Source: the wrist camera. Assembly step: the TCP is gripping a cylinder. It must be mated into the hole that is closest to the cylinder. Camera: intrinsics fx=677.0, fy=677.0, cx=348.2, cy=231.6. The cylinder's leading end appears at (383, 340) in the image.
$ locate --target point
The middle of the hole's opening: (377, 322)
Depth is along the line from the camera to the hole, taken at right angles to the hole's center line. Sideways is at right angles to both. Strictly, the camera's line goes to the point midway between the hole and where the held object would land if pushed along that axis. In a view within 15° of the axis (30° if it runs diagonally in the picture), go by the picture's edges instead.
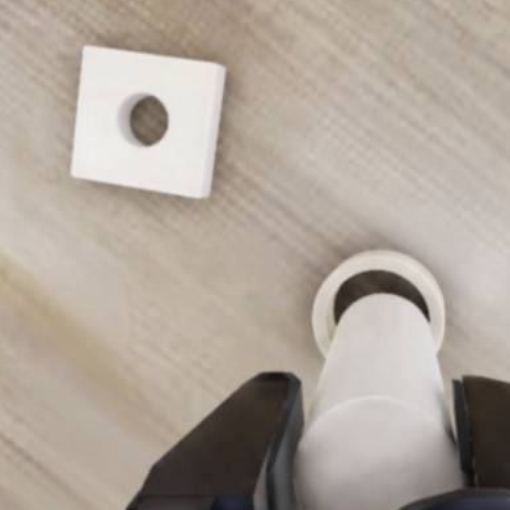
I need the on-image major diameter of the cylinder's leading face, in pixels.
97 px

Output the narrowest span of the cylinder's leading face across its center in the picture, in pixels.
94 px

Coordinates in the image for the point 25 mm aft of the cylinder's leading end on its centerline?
(381, 365)

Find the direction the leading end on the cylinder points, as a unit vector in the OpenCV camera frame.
[0.07, -0.11, 0.99]

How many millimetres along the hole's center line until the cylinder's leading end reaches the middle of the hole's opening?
Can't tell exactly from nearly end-on: probably 0 to 12 mm. A side view would help.

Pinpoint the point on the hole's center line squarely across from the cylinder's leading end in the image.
(376, 324)

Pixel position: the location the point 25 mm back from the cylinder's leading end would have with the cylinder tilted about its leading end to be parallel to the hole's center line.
(374, 365)

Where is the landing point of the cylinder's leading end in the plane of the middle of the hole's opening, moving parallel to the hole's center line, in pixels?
(384, 337)

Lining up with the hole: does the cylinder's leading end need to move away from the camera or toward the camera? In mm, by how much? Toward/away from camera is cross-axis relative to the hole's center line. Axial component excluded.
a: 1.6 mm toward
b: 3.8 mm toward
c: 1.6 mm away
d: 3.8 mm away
b

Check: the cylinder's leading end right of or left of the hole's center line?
Right

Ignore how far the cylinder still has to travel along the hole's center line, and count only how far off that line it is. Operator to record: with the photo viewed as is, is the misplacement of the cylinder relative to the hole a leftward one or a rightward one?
Rightward

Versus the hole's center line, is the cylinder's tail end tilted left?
No

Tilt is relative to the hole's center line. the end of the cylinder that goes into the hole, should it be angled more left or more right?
right
